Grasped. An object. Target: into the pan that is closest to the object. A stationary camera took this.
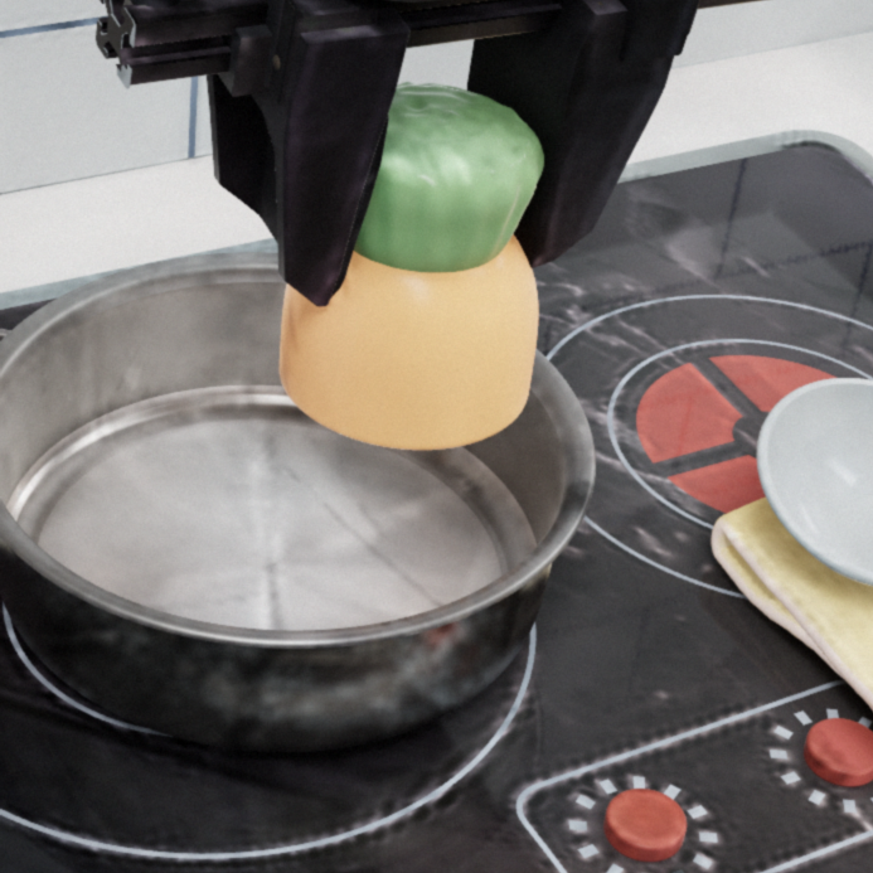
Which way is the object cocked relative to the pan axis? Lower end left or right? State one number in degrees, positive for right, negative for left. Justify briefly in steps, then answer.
Lower end at x=404, y=382
30 mm back along its center line: x=422, y=204
If it were straight, that would be at x=424, y=213
The difference has a component of 2.8 px left
At about 7.02 px/mm, that's 2.8 / 7.02 = 0.4 mm
Its upper end leans asin(0.4 / 30) = 1° that way, so its lower end points right
Answer: 1
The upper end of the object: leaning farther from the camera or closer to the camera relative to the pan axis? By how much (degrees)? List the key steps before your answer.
If it were straight, the object would be seen about 54° from end-on
It's seen about 58° from end-on
Its upper end leans 58 - 54 = 4° farther from the camera, so its lower end points closer to the camera
Answer: 4° farther
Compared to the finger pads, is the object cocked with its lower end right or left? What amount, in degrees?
0°
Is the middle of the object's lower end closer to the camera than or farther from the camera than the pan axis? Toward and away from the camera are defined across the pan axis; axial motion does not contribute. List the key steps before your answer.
Lower end at x=404, y=382, pan at x=281, y=432
Gap along the axis ≈ 14.4 mm
Pushed straight in, it lands at x=395, y=457
Its miss has a component of 13.2 px closer to the camera
Scale that way ≈ 4.01 px/mm
Offset = 13.2 / 4.01 = 3.3 mm
Answer: Closer
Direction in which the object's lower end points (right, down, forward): [-0.11, 0.84, 0.53]
